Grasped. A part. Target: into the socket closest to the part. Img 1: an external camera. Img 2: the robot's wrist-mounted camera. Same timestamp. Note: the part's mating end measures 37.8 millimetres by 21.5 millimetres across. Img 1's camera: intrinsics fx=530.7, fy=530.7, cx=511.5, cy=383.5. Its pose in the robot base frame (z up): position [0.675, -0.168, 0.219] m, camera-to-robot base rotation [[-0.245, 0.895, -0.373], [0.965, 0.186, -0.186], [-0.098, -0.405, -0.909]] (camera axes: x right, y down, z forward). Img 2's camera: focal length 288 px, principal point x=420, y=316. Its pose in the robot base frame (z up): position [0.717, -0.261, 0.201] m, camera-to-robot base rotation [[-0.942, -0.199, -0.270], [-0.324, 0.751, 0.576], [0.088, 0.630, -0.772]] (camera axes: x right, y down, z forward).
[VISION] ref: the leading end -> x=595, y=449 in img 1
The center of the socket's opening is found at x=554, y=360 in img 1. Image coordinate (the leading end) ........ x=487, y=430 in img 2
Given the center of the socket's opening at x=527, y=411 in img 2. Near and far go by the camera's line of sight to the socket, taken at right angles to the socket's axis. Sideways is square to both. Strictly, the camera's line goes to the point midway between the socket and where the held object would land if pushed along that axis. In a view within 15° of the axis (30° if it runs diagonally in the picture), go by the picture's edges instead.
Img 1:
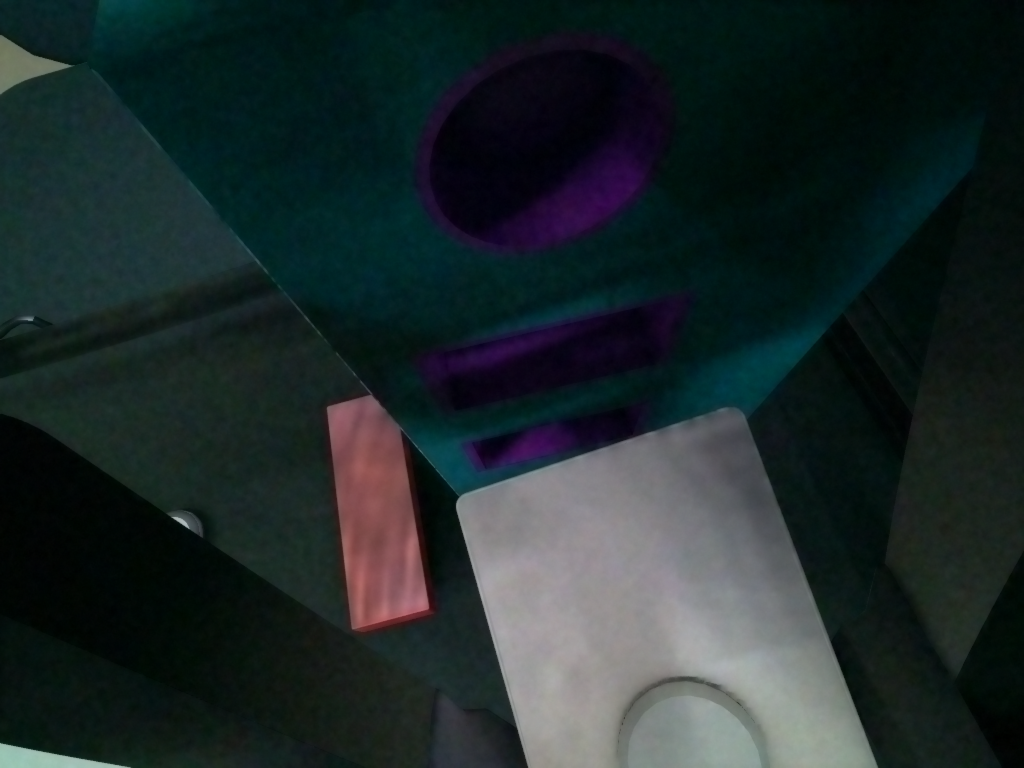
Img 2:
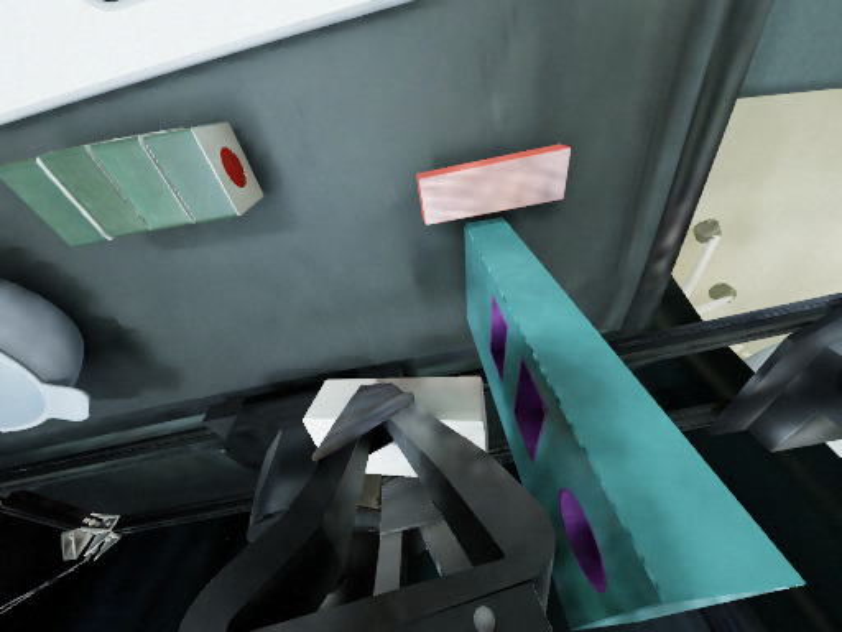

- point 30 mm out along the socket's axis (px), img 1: x=605, y=543
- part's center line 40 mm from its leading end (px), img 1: x=688, y=747
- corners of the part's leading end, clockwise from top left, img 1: x=455, y=485, x=740, y=402, x=708, y=419, x=491, y=482
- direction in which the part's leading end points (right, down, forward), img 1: [-0.27, -0.94, 0.21]
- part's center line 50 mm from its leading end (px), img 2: x=370, y=425
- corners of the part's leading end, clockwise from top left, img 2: x=484, y=377, x=487, y=435, x=490, y=482, x=486, y=423
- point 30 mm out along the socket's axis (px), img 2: x=454, y=422
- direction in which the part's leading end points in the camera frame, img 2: [0.98, -0.05, -0.21]
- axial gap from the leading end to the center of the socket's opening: 17.5 mm
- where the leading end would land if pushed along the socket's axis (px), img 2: x=530, y=423
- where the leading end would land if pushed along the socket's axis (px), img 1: x=565, y=346
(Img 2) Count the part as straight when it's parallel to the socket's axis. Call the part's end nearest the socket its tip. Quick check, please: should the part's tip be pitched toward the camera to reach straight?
No
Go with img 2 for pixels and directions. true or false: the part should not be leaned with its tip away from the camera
false
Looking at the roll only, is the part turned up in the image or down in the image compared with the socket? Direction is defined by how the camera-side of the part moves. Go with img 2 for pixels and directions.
up
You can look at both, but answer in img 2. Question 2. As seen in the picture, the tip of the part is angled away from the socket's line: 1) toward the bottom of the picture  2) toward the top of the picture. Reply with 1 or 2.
1
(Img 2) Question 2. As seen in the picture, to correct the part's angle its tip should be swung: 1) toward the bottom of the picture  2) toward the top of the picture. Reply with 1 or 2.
2
